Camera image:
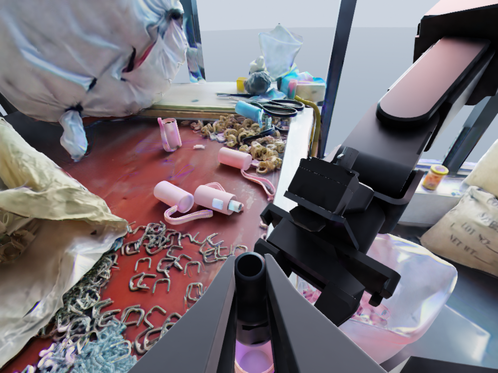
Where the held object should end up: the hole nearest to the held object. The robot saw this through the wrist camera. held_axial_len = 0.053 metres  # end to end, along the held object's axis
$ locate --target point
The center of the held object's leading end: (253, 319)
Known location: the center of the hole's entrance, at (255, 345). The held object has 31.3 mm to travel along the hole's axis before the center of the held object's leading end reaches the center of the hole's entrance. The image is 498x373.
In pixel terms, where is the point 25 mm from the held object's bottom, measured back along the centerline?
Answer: (251, 297)
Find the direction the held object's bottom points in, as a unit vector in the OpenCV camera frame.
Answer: [0.04, 0.79, 0.62]
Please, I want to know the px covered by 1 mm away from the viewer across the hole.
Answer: 1.9
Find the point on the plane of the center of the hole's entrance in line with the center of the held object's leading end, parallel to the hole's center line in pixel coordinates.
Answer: (254, 339)
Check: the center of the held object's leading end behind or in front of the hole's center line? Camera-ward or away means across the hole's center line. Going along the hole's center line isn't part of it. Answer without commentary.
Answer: behind
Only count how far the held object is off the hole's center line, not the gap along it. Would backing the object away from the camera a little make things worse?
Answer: Yes
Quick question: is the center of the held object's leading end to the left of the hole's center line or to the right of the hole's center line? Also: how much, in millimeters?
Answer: 0.5 mm left
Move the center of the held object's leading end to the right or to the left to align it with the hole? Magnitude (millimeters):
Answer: 0.5 mm right
